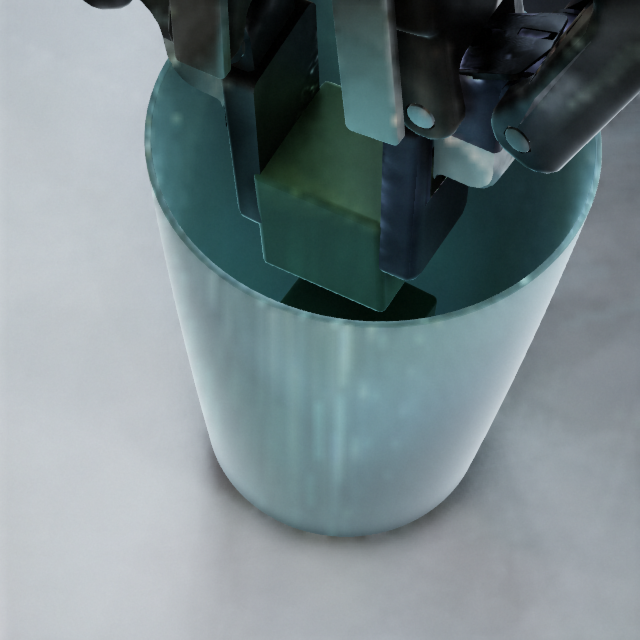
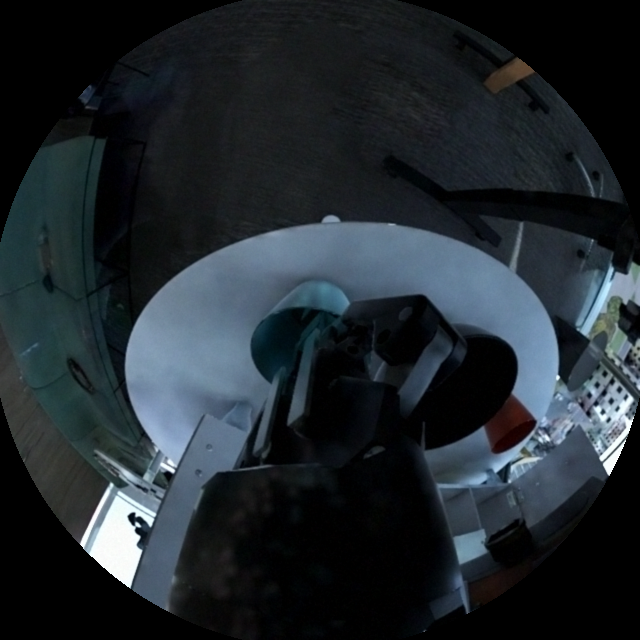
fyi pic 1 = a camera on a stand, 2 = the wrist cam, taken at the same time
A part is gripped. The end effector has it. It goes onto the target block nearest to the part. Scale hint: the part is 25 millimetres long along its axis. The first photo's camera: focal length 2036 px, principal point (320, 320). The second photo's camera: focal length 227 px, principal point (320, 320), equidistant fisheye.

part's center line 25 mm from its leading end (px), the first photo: (351, 151)
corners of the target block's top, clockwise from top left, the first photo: (324, 239), (440, 295), (374, 389), (256, 329)
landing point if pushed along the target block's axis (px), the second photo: (324, 321)
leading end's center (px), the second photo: (323, 331)
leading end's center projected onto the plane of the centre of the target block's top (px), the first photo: (350, 297)
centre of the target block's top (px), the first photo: (349, 312)
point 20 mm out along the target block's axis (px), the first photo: (355, 246)
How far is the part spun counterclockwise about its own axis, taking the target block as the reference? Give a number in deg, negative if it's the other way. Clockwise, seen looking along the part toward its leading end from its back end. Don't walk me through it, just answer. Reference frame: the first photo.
0
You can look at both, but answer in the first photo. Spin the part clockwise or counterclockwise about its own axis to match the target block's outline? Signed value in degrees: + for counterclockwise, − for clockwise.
0
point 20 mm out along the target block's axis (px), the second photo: (319, 332)
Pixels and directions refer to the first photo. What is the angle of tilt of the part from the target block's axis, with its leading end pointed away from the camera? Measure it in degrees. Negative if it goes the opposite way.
1
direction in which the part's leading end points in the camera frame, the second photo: [0.06, -0.37, 0.93]
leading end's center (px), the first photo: (356, 240)
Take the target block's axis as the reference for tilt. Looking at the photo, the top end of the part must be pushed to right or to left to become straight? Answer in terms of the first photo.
right
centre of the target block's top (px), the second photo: (320, 320)
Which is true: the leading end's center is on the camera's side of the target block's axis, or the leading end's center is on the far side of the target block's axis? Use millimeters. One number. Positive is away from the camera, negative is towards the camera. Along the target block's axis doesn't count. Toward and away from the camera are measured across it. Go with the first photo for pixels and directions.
3.4
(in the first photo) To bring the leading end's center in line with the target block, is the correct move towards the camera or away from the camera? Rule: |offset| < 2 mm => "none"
towards
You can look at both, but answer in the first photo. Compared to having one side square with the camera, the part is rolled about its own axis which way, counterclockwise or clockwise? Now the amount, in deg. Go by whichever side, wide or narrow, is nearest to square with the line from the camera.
clockwise, 32°
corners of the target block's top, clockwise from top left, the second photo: (318, 300), (341, 318), (323, 338), (300, 321)
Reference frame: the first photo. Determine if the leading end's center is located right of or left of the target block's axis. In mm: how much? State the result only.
0.0 mm
